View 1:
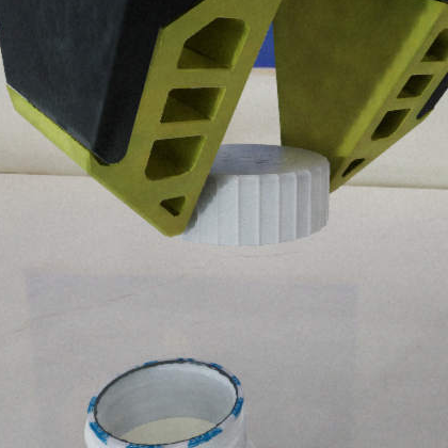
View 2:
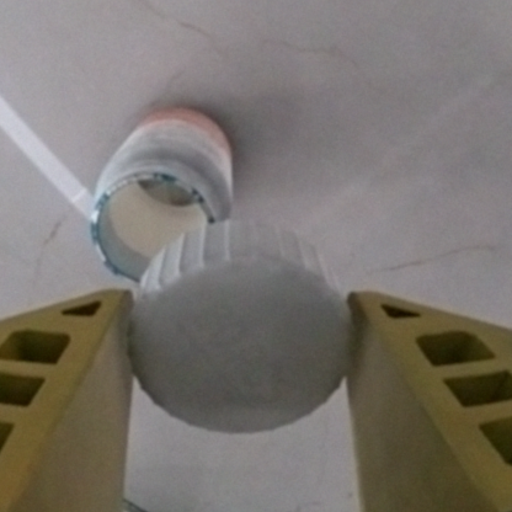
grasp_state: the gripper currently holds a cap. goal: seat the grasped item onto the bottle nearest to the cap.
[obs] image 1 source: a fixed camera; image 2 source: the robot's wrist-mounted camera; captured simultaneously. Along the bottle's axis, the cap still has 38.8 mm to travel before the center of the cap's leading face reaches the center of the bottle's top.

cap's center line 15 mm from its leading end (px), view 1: (243, 158)

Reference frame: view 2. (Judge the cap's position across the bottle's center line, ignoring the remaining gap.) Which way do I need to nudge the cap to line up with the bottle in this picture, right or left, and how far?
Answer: Left, 23 mm

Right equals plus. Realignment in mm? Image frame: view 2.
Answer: -23 mm
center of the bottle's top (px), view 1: (167, 397)
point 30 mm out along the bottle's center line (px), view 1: (163, 277)
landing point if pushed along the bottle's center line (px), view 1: (243, 360)
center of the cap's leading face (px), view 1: (243, 217)
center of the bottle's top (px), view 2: (153, 234)
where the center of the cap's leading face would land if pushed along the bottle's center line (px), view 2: (236, 234)
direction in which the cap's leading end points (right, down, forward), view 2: [-0.06, -0.31, 0.95]
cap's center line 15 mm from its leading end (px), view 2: (241, 358)
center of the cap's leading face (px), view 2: (239, 313)
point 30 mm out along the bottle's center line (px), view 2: (134, 290)

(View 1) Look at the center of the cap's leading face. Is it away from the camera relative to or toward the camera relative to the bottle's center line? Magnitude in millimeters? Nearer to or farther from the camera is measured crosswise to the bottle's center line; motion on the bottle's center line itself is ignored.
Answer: away, 14 mm

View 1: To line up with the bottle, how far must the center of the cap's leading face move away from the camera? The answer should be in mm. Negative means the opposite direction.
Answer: -14
